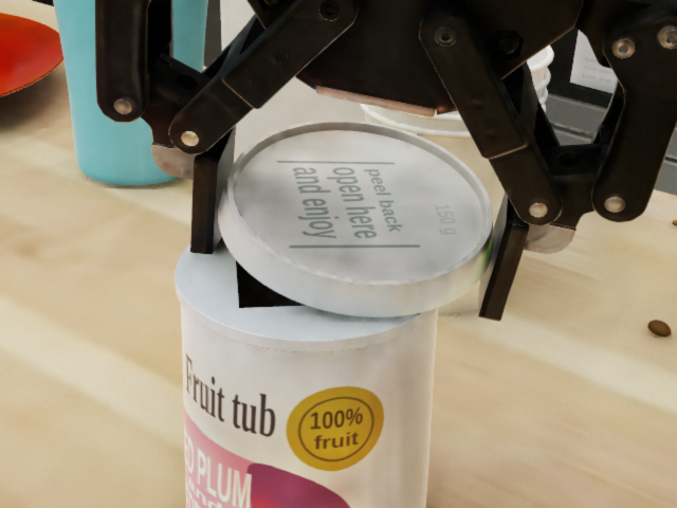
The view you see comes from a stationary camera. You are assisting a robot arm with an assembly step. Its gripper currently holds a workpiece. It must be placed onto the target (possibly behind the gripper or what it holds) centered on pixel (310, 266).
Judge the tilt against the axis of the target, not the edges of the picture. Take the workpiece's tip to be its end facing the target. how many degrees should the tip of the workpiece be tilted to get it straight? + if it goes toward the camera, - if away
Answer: +13°
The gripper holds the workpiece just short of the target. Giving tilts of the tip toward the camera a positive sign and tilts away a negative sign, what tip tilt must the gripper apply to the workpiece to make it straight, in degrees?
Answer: +13°
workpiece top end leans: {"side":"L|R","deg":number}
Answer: {"side":"R","deg":5}
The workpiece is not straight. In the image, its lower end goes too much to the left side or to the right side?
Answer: left
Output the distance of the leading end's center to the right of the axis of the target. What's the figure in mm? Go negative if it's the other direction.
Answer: 12.8
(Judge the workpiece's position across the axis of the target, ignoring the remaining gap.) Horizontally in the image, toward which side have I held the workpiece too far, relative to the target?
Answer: The right.
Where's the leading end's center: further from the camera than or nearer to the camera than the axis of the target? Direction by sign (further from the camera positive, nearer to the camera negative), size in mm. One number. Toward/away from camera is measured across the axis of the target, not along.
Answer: 10.2
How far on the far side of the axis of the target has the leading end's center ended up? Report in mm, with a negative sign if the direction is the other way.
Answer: 10.2
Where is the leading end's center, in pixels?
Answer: (356, 221)
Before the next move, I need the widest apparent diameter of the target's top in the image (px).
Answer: 268 px
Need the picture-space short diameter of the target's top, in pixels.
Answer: 126 px
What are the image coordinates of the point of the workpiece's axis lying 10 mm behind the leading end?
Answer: (361, 194)
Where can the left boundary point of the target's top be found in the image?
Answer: (174, 262)
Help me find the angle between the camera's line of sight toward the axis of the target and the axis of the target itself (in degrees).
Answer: 62 degrees
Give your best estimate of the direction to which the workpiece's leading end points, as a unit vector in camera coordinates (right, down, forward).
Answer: [-0.12, 0.76, 0.64]
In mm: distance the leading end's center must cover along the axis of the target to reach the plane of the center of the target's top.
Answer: 9.6 mm
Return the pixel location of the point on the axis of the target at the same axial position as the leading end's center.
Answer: (311, 236)
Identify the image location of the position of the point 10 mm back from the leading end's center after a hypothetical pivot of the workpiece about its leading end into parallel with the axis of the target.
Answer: (358, 189)
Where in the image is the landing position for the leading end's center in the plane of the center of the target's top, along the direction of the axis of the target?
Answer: (355, 251)
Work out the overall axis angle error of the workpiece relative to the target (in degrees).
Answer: 14 degrees
